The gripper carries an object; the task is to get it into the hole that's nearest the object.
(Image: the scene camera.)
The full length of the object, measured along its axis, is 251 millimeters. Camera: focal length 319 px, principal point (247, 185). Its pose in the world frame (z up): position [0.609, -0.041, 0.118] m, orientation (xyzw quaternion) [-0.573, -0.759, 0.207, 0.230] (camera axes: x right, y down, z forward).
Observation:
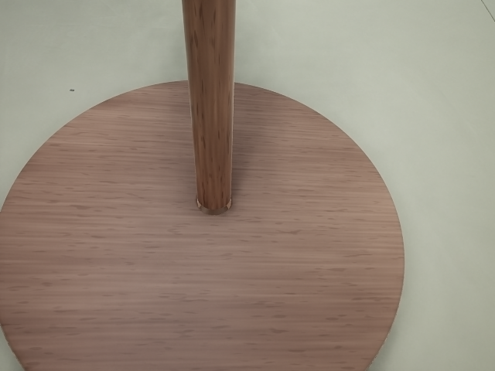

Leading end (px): (214, 198)
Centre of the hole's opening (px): (214, 199)
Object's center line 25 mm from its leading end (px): (212, 141)
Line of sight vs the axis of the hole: 33 deg
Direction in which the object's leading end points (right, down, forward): [-0.05, 0.71, 0.70]
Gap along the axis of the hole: 0.4 cm
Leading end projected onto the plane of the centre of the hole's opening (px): (213, 203)
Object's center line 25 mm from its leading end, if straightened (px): (216, 152)

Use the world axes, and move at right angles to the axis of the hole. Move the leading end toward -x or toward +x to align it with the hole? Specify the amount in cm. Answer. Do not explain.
0.2 cm -x

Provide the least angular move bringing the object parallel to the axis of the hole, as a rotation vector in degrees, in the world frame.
[-6, 9, 0]

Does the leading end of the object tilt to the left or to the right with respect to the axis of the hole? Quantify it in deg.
3 deg right

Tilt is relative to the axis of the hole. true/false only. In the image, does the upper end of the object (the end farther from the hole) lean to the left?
true

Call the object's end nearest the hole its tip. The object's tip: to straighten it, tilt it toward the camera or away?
Away, by 10°.

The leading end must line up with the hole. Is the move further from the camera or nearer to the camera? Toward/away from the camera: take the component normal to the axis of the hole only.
Further

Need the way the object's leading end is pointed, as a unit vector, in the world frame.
[0.16, 0.10, -0.98]
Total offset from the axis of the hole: 0.2 cm
